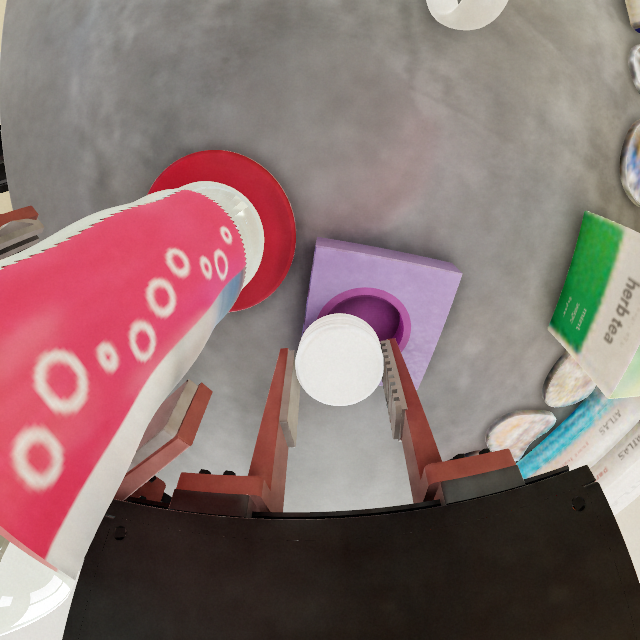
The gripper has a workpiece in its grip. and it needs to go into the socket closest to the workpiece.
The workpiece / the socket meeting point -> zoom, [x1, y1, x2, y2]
[230, 180, 470, 420]
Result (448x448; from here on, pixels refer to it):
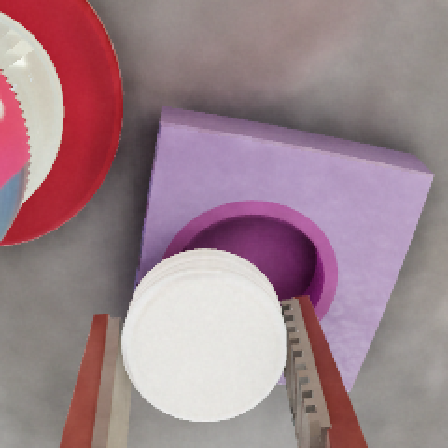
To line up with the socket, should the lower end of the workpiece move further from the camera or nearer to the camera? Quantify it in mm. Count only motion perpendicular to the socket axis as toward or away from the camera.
nearer, 2.7 mm
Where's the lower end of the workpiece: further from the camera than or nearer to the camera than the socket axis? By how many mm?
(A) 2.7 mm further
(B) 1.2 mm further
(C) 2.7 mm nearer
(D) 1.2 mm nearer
A
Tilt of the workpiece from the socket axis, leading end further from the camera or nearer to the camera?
further
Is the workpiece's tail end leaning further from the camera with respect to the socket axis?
no
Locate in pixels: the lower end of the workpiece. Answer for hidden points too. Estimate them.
(205, 321)
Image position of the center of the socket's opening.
(249, 284)
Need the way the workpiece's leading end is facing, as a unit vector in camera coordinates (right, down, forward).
[0.07, -0.29, 0.96]
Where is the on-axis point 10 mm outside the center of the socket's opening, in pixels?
(252, 304)
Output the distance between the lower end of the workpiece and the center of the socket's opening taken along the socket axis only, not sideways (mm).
12.1 mm
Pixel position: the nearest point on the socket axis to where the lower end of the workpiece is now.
(252, 308)
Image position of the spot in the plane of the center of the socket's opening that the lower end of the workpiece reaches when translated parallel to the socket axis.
(204, 296)
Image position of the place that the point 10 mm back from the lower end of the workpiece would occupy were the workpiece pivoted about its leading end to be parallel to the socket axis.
(205, 344)
